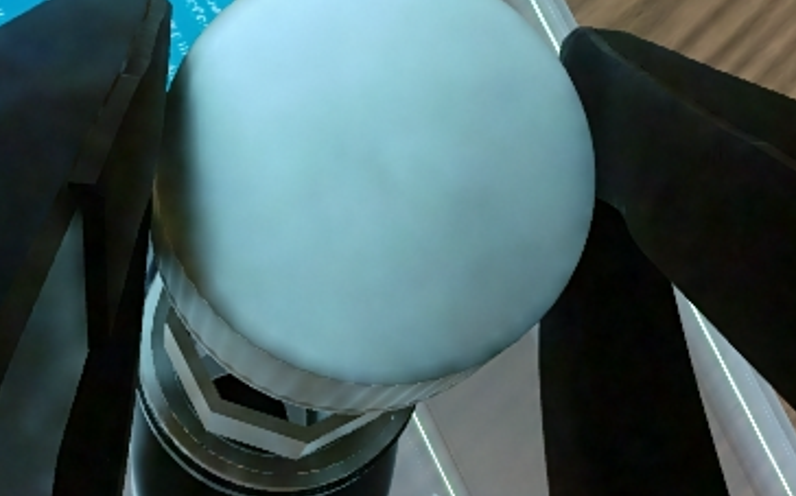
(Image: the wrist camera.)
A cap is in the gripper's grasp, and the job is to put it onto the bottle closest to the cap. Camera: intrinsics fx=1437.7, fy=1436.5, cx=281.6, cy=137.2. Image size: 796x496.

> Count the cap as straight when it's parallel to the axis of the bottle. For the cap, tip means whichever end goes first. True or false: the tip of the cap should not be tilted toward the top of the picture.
True
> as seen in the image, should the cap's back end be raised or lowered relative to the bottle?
it should be raised.
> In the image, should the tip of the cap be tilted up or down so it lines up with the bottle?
down
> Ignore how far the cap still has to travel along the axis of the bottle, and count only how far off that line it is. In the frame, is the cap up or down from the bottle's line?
It's up from the line in the frame.
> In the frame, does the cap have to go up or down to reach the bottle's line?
It has to go down in the frame.
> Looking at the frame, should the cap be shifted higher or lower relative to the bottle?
Lower
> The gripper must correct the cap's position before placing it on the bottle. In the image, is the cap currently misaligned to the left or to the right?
To the right
